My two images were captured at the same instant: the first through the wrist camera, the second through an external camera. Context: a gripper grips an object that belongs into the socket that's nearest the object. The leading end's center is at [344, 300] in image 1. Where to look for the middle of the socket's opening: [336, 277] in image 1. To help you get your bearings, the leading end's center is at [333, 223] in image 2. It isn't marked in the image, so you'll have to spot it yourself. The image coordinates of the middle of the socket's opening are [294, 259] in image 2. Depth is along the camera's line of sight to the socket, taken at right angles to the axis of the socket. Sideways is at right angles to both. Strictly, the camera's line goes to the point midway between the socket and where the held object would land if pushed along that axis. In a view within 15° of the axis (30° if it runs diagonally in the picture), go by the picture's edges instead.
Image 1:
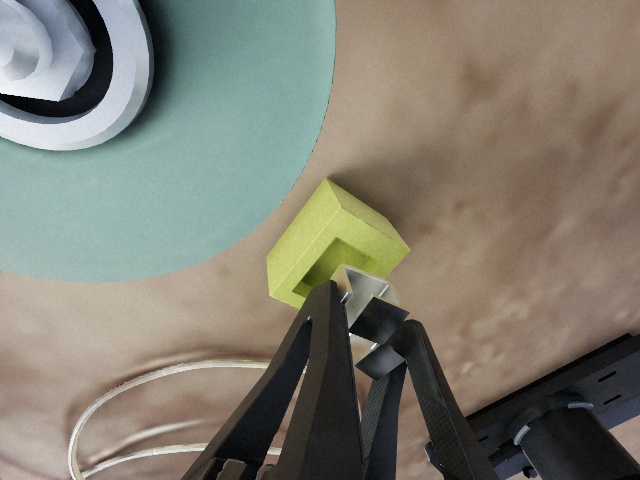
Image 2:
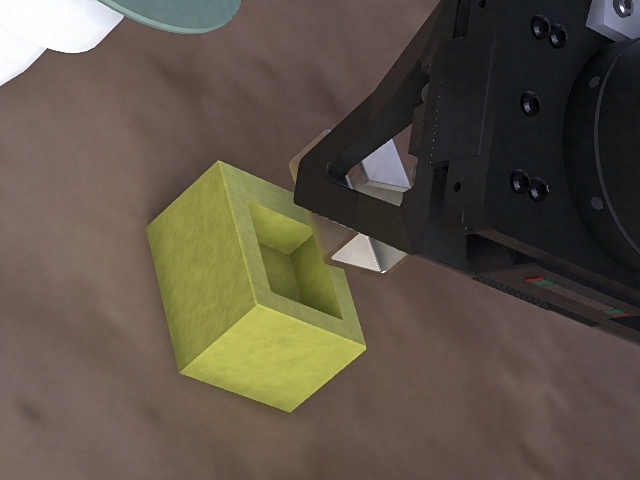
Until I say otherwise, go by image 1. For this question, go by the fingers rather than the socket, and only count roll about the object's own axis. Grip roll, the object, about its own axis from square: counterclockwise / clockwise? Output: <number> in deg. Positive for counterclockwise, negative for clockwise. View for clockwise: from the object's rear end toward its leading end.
+6.9
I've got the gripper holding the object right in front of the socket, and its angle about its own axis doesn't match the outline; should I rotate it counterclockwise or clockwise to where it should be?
Rotate it 7.8° clockwise.
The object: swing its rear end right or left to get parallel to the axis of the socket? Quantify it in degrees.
Right, 2.2°
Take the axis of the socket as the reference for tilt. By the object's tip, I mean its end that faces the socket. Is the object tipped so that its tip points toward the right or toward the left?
Its tip points toward the right.
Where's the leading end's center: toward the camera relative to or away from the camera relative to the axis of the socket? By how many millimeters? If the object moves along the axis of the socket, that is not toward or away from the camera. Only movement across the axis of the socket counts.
Toward, 1 mm
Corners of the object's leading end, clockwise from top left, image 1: [339, 261], [390, 281], [349, 334], [300, 319]
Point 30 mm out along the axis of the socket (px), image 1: [354, 324]
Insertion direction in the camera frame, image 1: [-0.18, -0.50, 0.85]
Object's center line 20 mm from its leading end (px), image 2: [382, 181]
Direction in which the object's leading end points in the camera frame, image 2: [-0.66, 0.56, 0.51]
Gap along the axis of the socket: 17 mm
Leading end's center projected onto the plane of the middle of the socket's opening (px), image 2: [293, 258]
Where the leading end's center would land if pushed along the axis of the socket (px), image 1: [336, 276]
